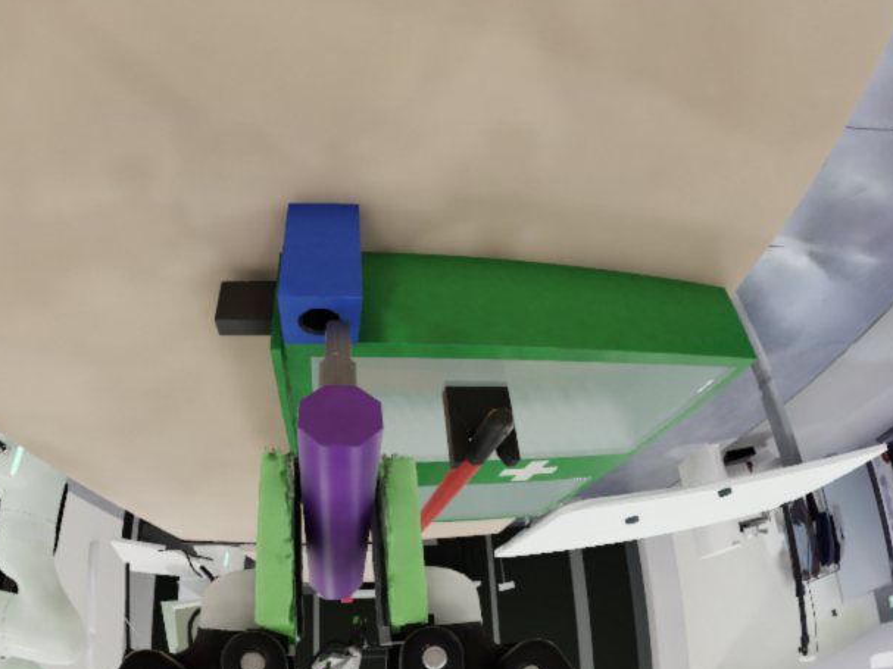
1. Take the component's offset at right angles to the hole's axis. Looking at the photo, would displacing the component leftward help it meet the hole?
Yes

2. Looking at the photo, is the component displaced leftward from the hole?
No

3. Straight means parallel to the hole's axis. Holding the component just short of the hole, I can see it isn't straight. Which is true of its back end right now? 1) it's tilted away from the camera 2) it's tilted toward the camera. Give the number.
2

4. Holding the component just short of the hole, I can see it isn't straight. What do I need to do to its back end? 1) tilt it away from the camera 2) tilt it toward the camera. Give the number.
1

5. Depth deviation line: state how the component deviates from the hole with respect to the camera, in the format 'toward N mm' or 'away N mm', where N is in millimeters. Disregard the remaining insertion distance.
toward 2.9 mm

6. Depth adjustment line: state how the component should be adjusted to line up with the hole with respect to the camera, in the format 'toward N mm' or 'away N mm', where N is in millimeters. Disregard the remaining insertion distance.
away 2.9 mm
